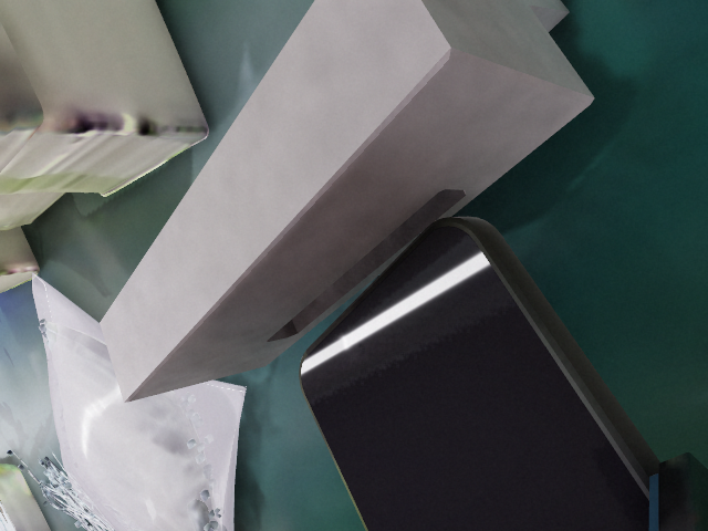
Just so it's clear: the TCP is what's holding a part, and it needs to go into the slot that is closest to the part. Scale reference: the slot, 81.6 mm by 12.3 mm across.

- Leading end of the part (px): (370, 293)
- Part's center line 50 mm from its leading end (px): (467, 469)
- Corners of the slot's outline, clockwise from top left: (264, 342), (442, 189), (472, 190), (294, 336)
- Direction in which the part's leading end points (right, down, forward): [-0.45, -0.81, 0.37]
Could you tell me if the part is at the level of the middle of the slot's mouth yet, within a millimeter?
No
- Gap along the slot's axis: 7 mm
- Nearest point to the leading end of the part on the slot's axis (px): (363, 298)
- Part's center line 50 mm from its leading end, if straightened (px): (456, 473)
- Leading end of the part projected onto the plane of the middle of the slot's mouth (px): (359, 272)
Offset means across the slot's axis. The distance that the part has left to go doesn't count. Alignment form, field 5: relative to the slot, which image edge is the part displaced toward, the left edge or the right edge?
Right edge
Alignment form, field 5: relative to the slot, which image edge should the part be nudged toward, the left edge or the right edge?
Left edge
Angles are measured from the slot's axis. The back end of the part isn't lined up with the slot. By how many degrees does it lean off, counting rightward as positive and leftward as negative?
+3.1°
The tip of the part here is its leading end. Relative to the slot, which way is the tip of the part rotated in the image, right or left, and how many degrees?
Left, 3.1 degrees
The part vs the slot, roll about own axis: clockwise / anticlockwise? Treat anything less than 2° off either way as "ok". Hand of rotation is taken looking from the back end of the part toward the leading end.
ok
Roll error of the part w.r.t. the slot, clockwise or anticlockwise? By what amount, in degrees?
Anticlockwise, 1.2°
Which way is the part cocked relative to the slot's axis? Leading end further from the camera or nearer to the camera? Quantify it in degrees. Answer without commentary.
Further, 4.2°
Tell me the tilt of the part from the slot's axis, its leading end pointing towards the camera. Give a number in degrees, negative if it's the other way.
-4.2
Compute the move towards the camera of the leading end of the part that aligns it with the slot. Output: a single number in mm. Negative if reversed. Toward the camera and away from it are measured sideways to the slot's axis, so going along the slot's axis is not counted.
-2
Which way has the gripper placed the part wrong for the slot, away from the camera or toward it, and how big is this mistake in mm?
Toward the camera, 2 mm.
